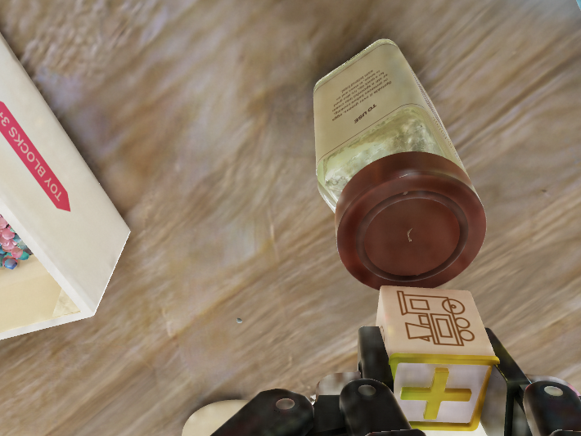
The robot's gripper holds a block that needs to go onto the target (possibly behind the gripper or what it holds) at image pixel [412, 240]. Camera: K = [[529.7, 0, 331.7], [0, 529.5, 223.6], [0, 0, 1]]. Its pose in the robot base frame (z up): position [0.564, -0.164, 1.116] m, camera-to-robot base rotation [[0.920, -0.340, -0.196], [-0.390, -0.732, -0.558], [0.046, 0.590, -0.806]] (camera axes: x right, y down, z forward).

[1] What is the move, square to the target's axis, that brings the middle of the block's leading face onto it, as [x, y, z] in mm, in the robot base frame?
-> [8.0, 29.2, 0.0]
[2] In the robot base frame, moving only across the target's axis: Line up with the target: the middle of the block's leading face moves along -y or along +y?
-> +y
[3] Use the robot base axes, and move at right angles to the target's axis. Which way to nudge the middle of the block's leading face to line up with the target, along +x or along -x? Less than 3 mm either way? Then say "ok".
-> +x
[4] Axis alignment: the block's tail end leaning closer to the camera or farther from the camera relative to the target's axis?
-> closer
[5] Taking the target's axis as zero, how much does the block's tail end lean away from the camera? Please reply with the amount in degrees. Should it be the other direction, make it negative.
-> -5.6
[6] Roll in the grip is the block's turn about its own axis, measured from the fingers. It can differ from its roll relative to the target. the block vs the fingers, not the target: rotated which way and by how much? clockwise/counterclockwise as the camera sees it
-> clockwise, 1.6°
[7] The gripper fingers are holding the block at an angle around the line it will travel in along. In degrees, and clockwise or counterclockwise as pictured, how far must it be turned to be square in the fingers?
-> 1.6 degrees, counterclockwise
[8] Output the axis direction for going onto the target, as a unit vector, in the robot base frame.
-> [0.00, 0.00, -1.00]
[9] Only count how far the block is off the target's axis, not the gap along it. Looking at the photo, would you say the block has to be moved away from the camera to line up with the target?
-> No
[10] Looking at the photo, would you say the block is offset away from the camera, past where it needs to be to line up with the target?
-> Yes
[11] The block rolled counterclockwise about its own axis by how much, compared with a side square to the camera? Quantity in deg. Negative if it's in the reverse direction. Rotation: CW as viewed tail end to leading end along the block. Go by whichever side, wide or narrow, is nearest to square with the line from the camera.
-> -16.9
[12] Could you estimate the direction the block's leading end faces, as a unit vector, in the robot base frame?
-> [0.00, -0.10, -1.00]
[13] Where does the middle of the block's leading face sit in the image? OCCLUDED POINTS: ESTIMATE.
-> (419, 322)
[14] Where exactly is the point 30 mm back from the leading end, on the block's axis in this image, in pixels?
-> (435, 396)
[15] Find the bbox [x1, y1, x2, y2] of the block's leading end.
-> [371, 283, 471, 357]
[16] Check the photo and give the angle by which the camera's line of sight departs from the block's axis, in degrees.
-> 42.5°
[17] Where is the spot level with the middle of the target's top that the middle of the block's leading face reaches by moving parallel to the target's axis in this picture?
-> (416, 312)
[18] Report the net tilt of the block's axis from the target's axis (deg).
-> 5.6°
